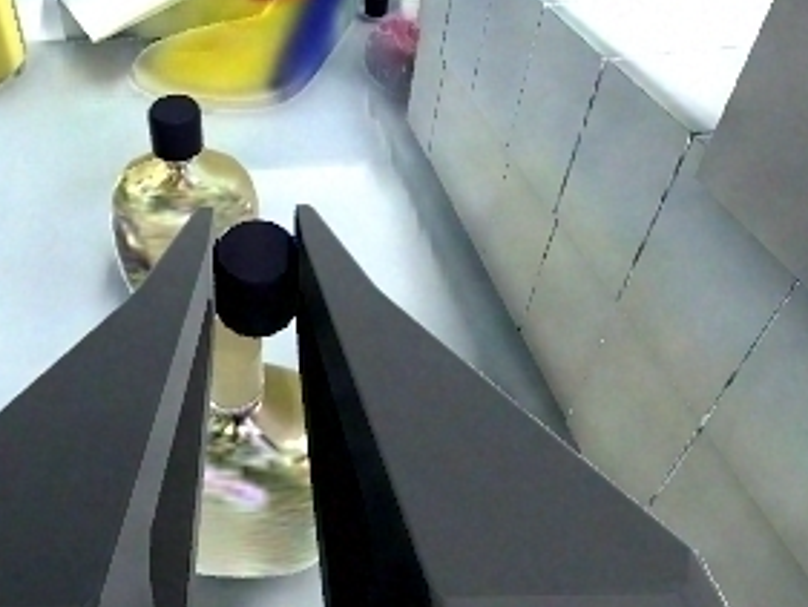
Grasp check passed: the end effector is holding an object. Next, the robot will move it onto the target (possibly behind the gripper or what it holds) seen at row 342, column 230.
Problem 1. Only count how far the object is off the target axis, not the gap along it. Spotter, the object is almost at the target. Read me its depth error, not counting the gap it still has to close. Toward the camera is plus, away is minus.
-1.6 mm
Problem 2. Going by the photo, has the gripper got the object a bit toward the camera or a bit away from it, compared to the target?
A bit away from the camera, 1.6 mm.
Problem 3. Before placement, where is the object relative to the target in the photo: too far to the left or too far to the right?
It's too far to the right.
